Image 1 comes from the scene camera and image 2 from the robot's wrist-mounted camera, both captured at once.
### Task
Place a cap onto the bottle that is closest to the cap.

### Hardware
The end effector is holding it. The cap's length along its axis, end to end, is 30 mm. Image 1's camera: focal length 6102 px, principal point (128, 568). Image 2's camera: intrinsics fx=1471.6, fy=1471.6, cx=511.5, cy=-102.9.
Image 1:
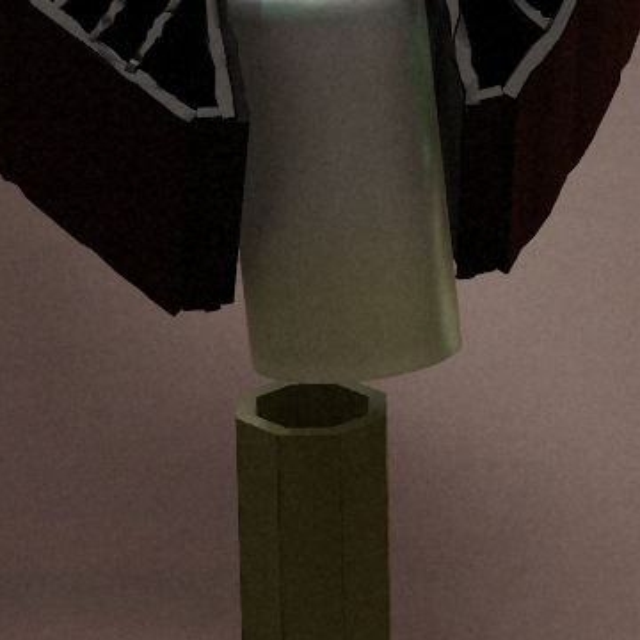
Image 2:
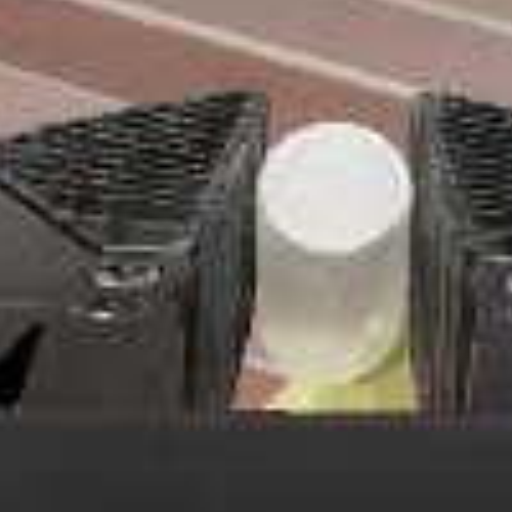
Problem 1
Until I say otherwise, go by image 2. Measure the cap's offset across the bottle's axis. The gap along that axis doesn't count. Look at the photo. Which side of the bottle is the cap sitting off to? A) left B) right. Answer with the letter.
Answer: A

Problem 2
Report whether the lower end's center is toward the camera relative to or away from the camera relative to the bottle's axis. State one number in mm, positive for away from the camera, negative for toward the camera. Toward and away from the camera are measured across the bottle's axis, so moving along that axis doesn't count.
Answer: 0.6

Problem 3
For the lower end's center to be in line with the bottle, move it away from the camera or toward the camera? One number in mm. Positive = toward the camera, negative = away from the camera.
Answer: 0.6

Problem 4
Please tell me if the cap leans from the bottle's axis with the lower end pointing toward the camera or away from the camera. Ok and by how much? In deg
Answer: away, 7°

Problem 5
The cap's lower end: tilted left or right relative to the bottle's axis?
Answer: left

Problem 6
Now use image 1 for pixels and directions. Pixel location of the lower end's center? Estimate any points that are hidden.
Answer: (356, 352)

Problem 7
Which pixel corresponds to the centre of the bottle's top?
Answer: (312, 406)

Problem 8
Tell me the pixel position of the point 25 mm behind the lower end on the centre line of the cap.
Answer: (321, 34)

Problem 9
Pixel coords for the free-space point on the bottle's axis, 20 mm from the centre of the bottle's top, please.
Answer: (306, 160)

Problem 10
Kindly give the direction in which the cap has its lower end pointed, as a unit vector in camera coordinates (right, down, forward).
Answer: [0.12, 0.95, 0.30]

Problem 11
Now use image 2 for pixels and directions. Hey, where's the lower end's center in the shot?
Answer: (330, 316)

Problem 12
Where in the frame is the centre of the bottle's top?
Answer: (361, 337)

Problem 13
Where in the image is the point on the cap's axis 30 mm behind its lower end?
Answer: (334, 185)

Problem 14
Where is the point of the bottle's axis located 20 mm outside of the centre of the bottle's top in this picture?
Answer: (355, 237)

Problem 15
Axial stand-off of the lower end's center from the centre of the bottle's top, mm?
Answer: 4.2 mm

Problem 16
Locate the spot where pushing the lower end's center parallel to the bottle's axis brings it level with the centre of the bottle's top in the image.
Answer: (331, 336)

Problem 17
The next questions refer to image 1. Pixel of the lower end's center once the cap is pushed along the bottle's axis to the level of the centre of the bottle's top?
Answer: (357, 403)

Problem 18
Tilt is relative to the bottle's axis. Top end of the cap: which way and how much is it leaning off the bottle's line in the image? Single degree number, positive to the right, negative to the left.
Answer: -5°

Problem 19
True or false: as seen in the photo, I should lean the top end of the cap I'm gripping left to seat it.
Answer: False
